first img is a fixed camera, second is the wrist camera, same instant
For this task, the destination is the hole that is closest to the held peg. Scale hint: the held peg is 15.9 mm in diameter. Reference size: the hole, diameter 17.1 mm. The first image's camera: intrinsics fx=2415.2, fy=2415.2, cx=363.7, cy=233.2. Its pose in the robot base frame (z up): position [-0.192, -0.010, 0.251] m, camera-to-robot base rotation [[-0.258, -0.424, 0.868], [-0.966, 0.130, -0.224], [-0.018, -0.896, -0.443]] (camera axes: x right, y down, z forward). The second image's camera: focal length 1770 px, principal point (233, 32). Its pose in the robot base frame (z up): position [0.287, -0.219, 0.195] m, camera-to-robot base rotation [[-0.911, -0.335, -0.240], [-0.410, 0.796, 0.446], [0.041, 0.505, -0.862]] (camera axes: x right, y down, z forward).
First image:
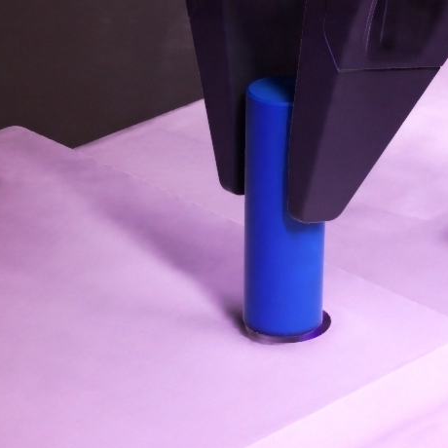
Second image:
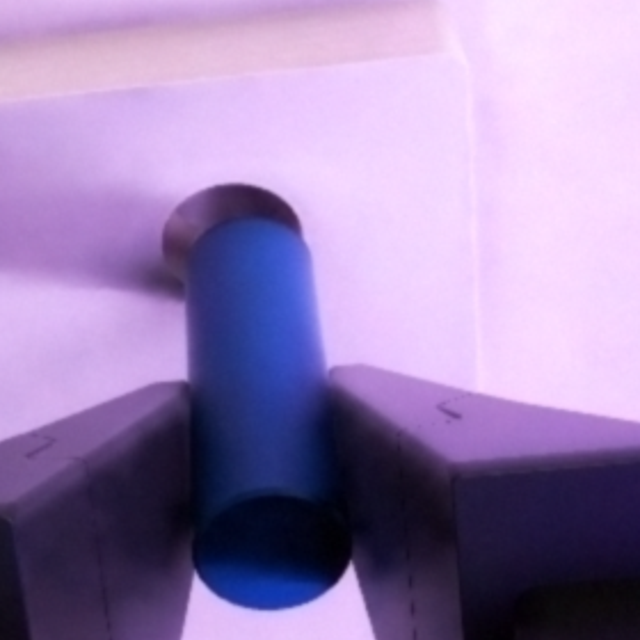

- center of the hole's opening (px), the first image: (287, 321)
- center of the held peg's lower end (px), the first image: (282, 321)
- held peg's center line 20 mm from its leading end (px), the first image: (284, 229)
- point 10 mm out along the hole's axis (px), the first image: (286, 277)
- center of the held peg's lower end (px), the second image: (248, 268)
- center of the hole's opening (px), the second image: (232, 241)
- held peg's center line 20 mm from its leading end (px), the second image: (257, 368)
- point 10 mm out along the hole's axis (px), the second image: (235, 293)
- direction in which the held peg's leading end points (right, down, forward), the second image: [-0.04, -0.45, 0.89]
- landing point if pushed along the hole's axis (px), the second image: (248, 259)
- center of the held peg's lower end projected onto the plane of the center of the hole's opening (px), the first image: (282, 329)

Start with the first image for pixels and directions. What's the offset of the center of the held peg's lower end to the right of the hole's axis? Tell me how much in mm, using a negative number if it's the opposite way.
-1.0

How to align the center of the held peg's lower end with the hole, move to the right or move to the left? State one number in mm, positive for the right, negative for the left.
1.0

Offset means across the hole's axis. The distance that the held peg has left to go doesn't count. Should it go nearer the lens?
No

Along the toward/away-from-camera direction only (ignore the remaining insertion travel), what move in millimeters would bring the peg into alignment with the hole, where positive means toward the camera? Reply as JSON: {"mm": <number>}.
{"mm": -3.2}

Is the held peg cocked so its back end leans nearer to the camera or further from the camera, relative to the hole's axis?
further

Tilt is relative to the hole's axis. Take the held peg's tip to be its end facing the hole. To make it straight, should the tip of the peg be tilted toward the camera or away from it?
The tip should be tilted 2.4° away from the camera.

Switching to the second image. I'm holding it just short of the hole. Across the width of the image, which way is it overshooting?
To the right.

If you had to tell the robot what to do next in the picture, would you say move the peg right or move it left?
I'd say move it left.
